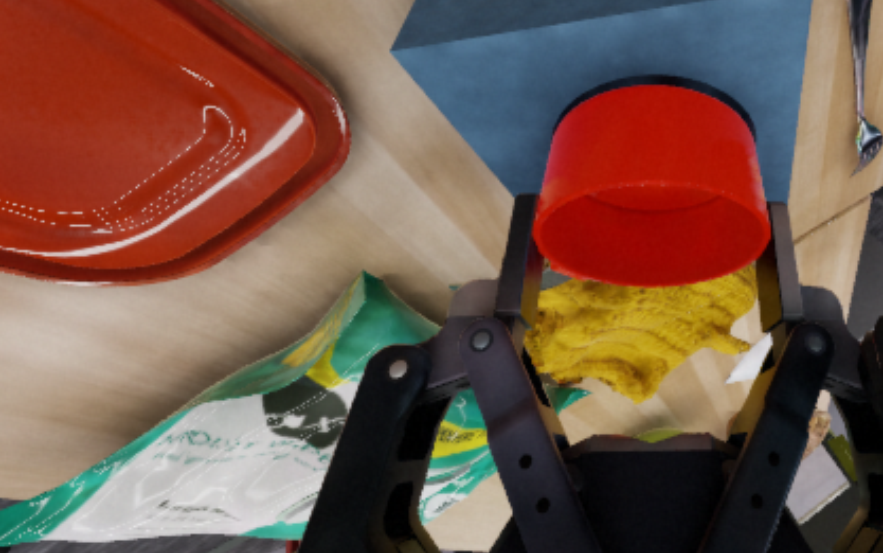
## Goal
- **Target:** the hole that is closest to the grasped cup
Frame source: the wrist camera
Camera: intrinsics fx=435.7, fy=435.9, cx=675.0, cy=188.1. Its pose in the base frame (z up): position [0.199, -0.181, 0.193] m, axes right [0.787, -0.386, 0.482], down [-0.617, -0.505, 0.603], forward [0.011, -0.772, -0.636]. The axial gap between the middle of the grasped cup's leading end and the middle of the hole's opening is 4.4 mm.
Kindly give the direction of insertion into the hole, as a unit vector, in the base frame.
[0.49, 0.00, -0.87]
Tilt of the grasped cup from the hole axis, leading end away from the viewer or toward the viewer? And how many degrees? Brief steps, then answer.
If it were straight, the grasped cup would be seen about 52° from end-on
It's seen about 53° from end-on
Its back end leans 53 - 52 = 1° away from the viewer, so its leading end points toward the viewer
Final answer: Toward, 1 degree
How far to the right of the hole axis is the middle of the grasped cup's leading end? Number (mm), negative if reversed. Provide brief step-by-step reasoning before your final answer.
Leading end at (654, 155), hole at (655, 153)
Gap along the axis ≈ 4.4 mm
Pushed straight in, it lands at (654, 146)
Its miss has a component of 1.1 px to the left
Scale that way ≈ 2.72 px/mm
Offset = 1.1 / 2.72 = 0.4 mm
Final answer: -0.4
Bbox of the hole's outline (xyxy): [552, 74, 756, 206]
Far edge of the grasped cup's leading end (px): (655, 206)
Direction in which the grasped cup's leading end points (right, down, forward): [-0.02, -0.84, 0.55]
